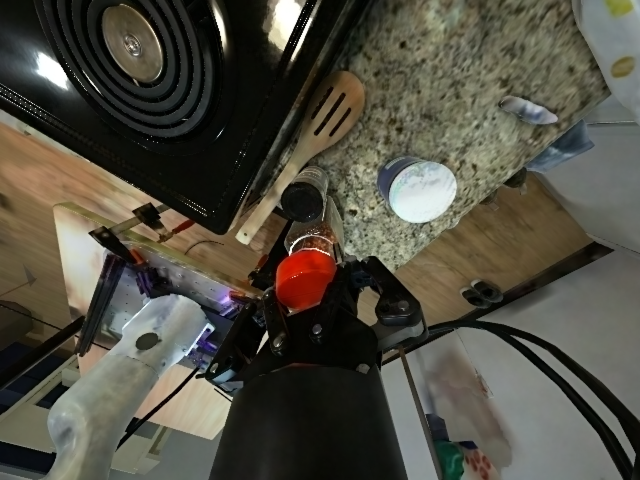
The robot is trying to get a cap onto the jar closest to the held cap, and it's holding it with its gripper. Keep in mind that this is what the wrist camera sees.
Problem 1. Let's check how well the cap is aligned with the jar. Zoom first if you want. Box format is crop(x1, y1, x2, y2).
crop(250, 220, 350, 320)
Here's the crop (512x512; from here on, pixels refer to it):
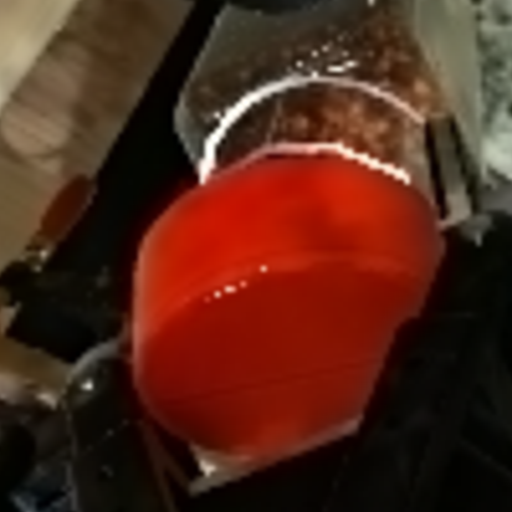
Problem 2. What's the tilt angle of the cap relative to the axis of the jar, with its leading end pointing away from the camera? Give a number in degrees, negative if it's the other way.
-10
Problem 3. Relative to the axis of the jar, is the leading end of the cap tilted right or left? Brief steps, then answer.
Leading end at [295, 269]
20 mm back along its center line: [306, 363]
If it were straight, that would be at [278, 347]
The difference has a component of 30.2 px right
At about 6.09 px/mm, that's 30.2 / 6.09 = 5.0 mm
Its tail end leans asin(5.0 / 20) = 14° that way, so its leading end points left
Answer: left
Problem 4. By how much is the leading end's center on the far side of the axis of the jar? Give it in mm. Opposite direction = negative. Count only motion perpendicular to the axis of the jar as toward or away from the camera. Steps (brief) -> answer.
Leading end at [295, 269], jar at [315, 252]
Gap along the axis ≈ 11.5 mm
Pushed straight on, it lands at [303, 231]
Its miss has a component of 18.3 px toward the camera
Scale that way ≈ 4.14 px/mm
Offset = 18.3 / 4.14 = 4.4 mm
Answer: -4.4
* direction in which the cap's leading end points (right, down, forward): [-0.14, -0.65, 0.75]
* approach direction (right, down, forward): [0.08, -0.49, 0.87]
